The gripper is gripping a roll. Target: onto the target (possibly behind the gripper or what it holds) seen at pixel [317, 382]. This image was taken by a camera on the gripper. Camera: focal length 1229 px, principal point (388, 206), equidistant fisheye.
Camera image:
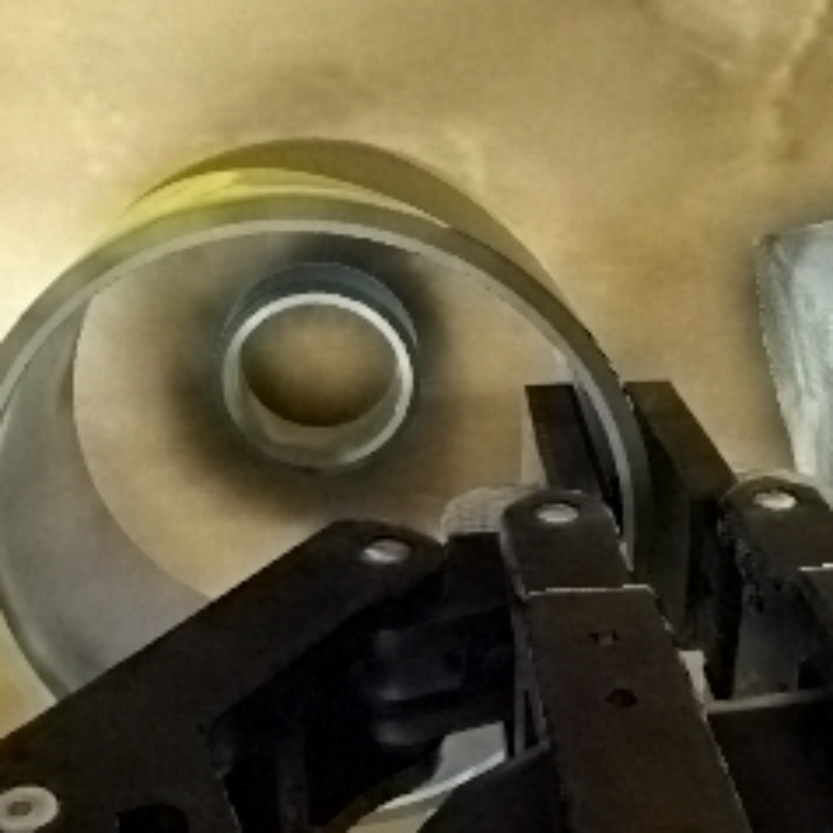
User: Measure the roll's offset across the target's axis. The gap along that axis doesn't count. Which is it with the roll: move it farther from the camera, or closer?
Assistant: Move it closer to the camera, 1.8 mm.
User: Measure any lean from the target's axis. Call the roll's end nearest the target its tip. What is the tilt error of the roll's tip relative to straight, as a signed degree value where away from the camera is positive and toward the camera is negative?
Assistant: +5°
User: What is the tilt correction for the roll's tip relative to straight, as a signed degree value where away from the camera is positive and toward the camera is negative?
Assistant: -5°
